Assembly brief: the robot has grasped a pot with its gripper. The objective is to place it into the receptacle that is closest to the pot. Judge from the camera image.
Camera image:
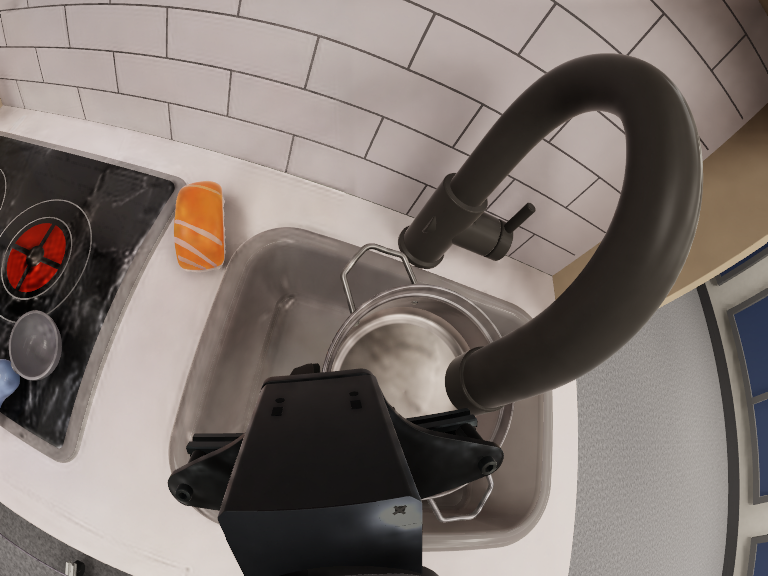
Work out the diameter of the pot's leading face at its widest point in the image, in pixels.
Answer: 155
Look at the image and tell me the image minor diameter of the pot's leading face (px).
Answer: 145
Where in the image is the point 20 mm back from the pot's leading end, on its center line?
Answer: (421, 392)
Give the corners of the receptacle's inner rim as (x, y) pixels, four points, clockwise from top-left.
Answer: (261, 226), (542, 320), (540, 529), (175, 493)
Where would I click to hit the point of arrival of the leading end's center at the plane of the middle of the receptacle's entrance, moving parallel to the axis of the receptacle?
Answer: (390, 397)
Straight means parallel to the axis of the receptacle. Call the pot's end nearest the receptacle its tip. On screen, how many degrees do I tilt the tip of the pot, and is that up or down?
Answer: 11°, down
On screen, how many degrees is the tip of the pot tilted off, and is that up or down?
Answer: 11°, up
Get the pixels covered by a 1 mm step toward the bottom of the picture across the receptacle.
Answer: 1.7
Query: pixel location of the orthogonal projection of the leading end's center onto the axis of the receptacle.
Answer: (423, 390)
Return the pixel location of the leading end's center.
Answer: (404, 391)
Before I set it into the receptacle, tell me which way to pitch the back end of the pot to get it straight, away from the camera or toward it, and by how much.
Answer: Away from the camera by 4°
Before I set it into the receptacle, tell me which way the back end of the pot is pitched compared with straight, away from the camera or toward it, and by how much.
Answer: Toward the camera by 4°
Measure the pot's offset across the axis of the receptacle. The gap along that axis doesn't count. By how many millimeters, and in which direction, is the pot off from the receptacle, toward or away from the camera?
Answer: 10.7 mm toward the camera
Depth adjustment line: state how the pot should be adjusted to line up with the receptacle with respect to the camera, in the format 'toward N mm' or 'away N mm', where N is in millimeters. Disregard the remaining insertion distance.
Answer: away 10.7 mm
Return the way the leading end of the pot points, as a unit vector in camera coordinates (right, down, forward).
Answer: [-0.35, 0.25, 0.90]
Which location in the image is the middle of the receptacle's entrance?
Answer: (408, 396)
